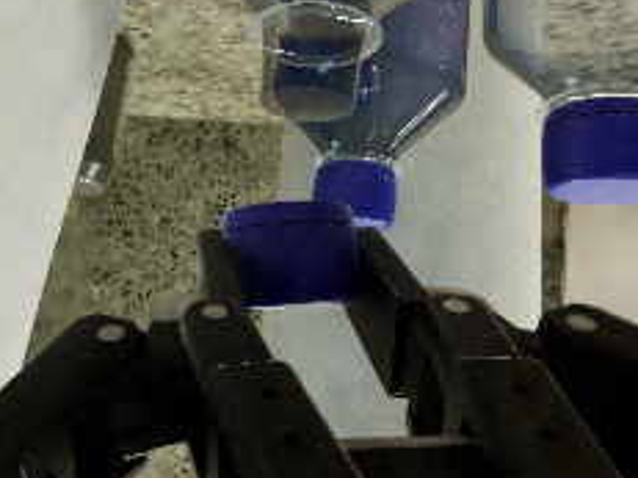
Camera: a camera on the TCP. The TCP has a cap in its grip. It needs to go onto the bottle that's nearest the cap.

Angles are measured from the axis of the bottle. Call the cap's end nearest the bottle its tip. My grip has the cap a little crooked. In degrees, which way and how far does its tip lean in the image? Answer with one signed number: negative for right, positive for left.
10°

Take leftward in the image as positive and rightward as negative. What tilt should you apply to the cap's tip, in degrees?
-10°

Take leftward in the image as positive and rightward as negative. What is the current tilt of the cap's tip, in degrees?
10°

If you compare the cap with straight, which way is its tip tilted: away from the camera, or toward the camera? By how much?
Toward the camera, 6 degrees

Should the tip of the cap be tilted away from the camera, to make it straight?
Yes

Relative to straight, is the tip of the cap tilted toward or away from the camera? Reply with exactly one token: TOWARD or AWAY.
TOWARD

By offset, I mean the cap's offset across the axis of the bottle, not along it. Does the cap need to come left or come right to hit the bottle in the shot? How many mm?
Right, 2.5 mm

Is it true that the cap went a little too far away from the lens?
No
